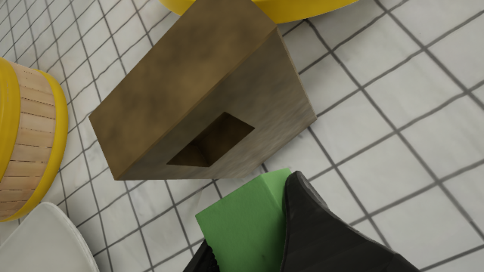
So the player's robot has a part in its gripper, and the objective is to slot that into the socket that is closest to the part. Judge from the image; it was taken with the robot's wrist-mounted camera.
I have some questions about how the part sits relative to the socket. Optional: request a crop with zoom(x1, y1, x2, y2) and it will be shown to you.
zoom(80, 42, 310, 272)
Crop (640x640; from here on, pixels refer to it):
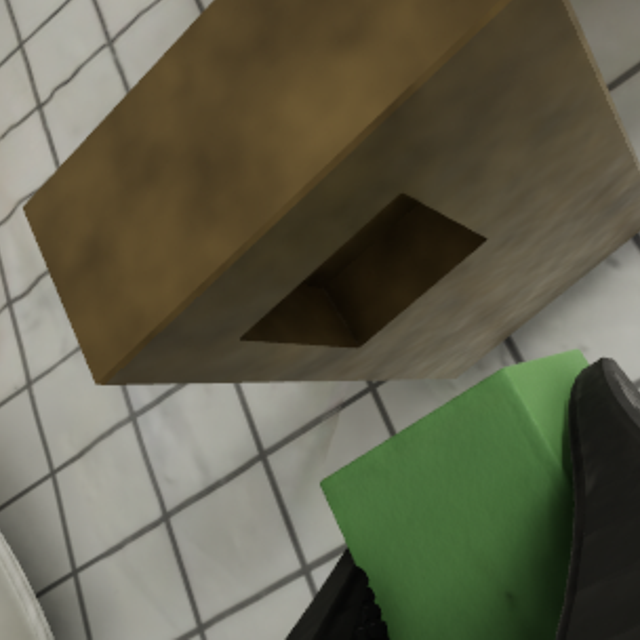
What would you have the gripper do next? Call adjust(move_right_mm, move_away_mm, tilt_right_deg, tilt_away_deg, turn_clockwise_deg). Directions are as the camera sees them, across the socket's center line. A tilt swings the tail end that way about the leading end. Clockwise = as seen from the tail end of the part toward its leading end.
adjust(-0.3, 0.4, 5, -6, 6)
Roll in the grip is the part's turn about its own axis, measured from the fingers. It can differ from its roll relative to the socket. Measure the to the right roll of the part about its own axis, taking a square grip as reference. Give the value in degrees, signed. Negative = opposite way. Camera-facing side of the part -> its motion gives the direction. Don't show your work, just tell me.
-3
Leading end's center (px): x=460, y=408
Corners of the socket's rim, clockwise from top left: x=237, y=340, x=401, y=191, x=488, y=239, x=359, y=348
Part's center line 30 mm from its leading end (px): x=560, y=596
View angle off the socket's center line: 67°
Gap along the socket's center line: 2.57 cm
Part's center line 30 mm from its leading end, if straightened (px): x=579, y=588
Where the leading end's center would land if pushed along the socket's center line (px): x=378, y=282
